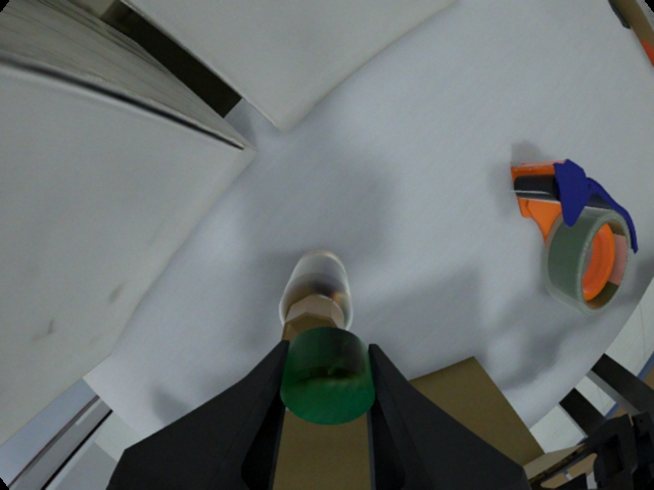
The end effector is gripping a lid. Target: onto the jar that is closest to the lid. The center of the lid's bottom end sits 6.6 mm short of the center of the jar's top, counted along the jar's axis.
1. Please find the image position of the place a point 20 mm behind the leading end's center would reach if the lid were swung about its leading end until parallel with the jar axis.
[326, 390]
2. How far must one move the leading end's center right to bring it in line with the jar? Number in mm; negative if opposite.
-7
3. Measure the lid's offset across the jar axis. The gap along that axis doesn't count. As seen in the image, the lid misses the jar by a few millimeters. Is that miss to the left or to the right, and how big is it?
To the right, 7 mm
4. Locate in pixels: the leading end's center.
[328, 358]
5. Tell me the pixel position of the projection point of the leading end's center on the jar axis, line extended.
[310, 349]
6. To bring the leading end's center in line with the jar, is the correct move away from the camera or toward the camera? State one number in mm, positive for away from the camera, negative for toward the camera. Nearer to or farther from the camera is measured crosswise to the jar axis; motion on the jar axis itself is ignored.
-3
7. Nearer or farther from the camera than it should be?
farther
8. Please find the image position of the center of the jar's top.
[312, 341]
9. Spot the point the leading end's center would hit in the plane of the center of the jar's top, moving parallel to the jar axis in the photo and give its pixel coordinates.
[328, 349]
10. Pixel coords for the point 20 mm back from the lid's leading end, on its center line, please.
[326, 396]
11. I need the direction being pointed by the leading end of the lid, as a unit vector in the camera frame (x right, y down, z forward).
[0.03, -0.32, 0.95]
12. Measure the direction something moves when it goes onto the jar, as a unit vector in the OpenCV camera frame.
[0.03, -0.19, 0.98]
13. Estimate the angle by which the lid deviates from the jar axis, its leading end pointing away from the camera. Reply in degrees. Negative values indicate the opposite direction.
-8
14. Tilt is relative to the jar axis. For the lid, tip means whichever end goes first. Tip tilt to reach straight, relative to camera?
8° away from the camera.
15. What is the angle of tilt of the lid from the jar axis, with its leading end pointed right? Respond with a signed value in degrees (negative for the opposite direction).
-1
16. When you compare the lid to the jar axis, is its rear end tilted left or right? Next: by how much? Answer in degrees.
Right, 1 deg
